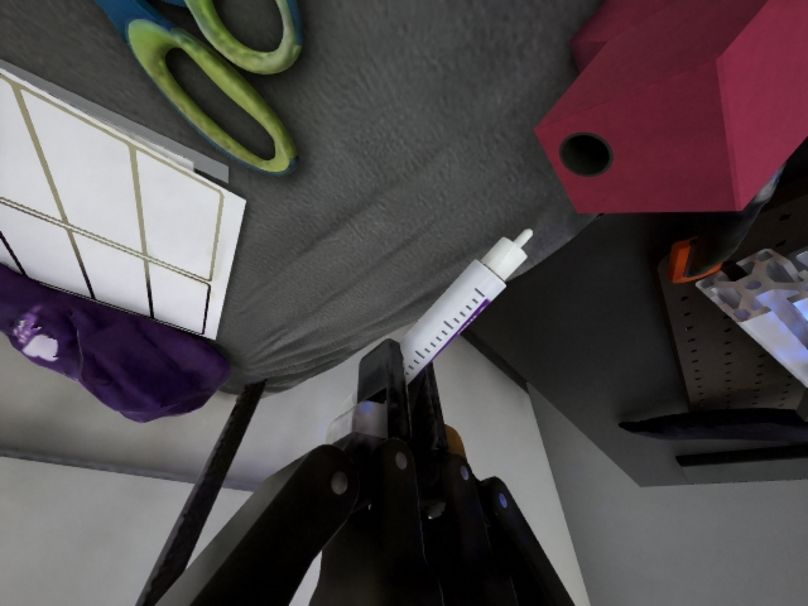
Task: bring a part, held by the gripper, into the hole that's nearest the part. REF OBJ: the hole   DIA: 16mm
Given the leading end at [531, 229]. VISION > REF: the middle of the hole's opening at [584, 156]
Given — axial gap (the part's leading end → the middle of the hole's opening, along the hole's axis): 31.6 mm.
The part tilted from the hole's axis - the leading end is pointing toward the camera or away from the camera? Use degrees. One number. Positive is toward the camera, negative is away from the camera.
12
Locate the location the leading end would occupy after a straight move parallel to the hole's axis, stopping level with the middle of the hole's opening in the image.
[591, 159]
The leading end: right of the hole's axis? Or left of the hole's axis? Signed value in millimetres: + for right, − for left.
3
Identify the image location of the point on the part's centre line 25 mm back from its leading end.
[480, 283]
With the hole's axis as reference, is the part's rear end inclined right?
no
